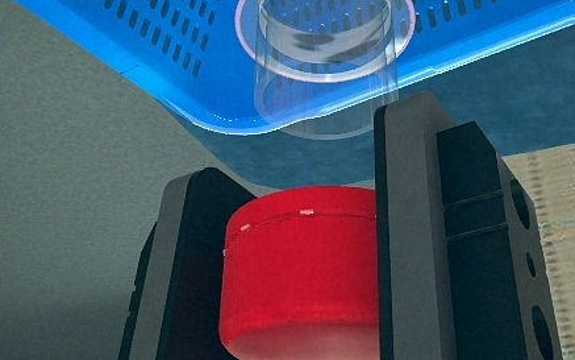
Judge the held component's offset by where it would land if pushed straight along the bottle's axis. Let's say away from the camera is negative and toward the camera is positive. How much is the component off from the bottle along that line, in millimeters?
+3 mm
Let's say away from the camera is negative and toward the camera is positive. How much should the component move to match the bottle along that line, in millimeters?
-3 mm
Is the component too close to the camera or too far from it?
Too close
